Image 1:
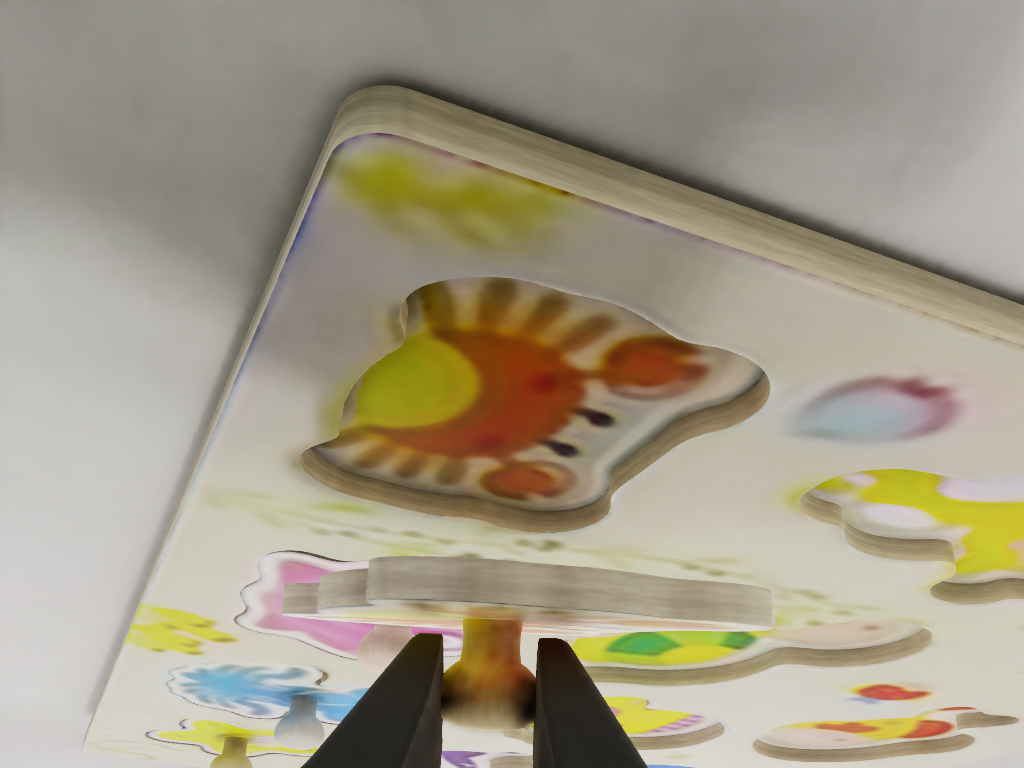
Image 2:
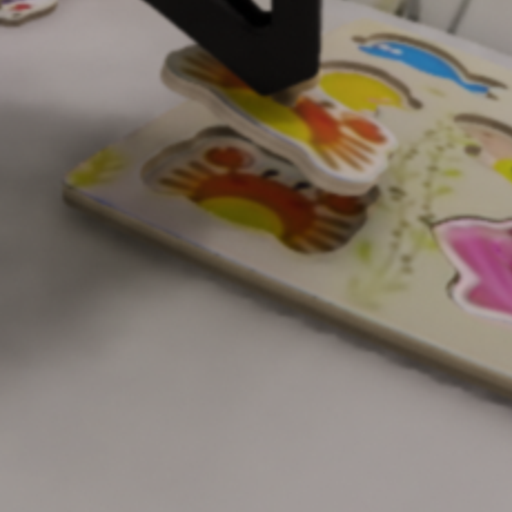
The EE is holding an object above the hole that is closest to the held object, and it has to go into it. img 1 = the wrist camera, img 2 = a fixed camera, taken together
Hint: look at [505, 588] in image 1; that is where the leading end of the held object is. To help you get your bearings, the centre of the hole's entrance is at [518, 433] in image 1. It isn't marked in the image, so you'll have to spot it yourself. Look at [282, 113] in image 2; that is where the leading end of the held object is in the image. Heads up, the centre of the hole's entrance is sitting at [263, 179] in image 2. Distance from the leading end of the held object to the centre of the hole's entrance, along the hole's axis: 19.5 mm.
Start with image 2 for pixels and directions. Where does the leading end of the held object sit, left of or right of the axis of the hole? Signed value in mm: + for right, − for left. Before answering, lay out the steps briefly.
Leading end at [282, 113], hole at [263, 179]
Gap along the axis ≈ 19.5 mm
Pushed straight in, it lands at [270, 181]
Its miss has a component of 7.0 px right
Scale that way ≈ 3.81 px/mm
Offset = 7.0 / 3.81 = 1.8 mm
Answer: 1.8
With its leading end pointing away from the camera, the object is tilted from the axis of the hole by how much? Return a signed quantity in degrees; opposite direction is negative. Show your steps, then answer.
Leading end at [282, 113]
10 mm back along its center line: [300, 78]
If it were straight, that would be at [290, 75]
The difference has a component of 0.1 px away from the camera
At about 1.48 px/mm, that's 0.1 / 1.48 = 0.1 mm
Its back end leans asin(0.1 / 10) = 1° that way, so its leading end points toward the camera
Answer: -1
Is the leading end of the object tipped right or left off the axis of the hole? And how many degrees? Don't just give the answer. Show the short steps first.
Leading end at [282, 113]
10 mm back along its center line: [300, 78]
If it were straight, that would be at [290, 75]
The difference has a component of 10.6 px right
At about 4.18 px/mm, that's 10.6 / 4.18 = 2.5 mm
Its back end leans asin(2.5 / 10) = 14° that way, so its leading end points left
Answer: left, 14 deg
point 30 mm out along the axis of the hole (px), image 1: [503, 675]
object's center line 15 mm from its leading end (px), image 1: [498, 724]
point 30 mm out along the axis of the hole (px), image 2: [283, 72]
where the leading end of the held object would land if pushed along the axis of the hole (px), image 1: [514, 439]
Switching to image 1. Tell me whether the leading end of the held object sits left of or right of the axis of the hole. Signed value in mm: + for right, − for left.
-0.3
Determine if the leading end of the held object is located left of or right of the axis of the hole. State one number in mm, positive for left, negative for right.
0.3
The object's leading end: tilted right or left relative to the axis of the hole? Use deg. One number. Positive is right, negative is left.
-1
